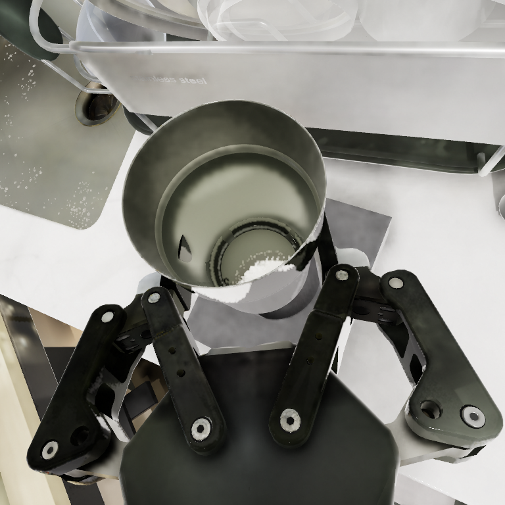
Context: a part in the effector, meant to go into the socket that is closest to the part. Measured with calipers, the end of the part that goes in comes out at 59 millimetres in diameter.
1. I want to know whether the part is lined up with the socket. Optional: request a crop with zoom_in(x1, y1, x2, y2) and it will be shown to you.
zoom_in(20, 120, 290, 390)
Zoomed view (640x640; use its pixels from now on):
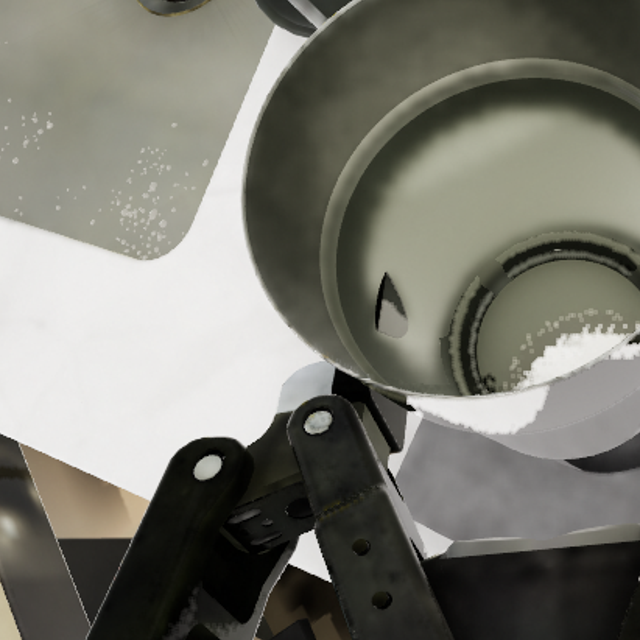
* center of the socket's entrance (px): (604, 364)
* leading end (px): (567, 346)
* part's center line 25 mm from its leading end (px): (551, 315)
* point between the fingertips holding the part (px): (541, 248)
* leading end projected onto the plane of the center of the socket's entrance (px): (595, 368)
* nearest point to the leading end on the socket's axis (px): (576, 342)

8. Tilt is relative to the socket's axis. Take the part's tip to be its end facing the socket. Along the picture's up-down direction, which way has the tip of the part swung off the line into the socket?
Downward

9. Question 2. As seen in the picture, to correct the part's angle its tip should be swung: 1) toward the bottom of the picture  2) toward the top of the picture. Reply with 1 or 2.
2

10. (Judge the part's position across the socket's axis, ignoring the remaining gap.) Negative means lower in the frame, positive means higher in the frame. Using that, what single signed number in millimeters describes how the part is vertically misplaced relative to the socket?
-0.8 mm
